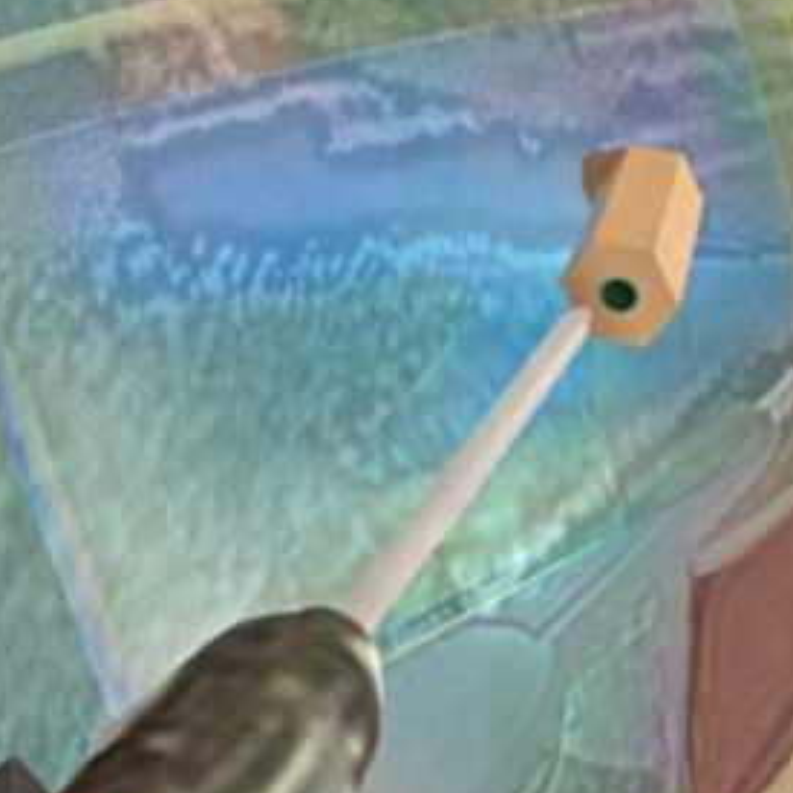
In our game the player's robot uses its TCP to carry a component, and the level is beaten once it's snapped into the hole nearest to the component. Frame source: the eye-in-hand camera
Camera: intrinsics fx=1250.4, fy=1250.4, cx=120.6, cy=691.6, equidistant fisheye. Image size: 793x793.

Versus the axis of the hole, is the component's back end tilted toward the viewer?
No
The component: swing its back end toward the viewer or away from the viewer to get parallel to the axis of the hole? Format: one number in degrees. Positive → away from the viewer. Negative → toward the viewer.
-7.3
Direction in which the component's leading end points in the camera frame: [0.59, -0.68, 0.45]
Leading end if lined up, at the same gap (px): (616, 300)
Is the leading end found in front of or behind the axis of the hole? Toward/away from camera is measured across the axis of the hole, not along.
Behind
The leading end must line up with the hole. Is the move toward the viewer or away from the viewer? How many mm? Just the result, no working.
Toward, 4.4 mm
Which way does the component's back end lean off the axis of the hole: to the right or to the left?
Left
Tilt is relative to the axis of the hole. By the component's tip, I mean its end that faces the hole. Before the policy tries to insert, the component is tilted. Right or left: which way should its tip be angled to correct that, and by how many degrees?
Left, 8.6 degrees
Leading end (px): (585, 310)
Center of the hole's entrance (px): (618, 295)
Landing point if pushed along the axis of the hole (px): (587, 305)
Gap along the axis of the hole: 2.4 mm
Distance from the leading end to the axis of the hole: 6.5 mm
